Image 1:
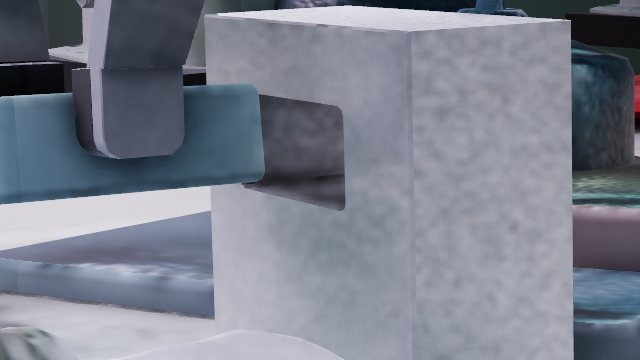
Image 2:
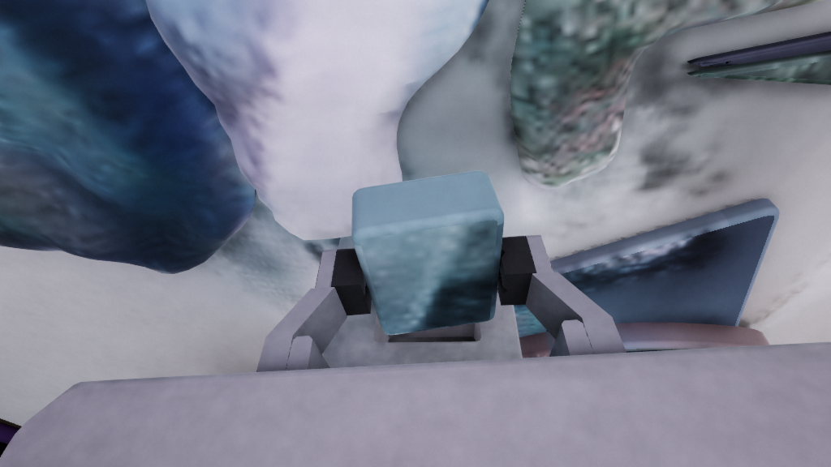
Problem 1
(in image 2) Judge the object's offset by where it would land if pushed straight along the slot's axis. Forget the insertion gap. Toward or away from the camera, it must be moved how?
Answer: Away from the camera
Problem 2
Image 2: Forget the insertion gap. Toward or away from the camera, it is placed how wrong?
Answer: Too much toward the camera
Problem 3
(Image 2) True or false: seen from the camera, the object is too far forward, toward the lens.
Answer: True
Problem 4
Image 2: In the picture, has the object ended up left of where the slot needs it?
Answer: No
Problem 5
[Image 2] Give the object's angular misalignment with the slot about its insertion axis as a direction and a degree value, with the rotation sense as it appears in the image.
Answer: anticlockwise 8 deg
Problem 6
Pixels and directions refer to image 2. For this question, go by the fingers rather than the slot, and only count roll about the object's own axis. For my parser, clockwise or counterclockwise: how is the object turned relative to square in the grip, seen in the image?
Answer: counterclockwise
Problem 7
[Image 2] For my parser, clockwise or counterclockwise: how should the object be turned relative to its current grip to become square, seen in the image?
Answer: clockwise
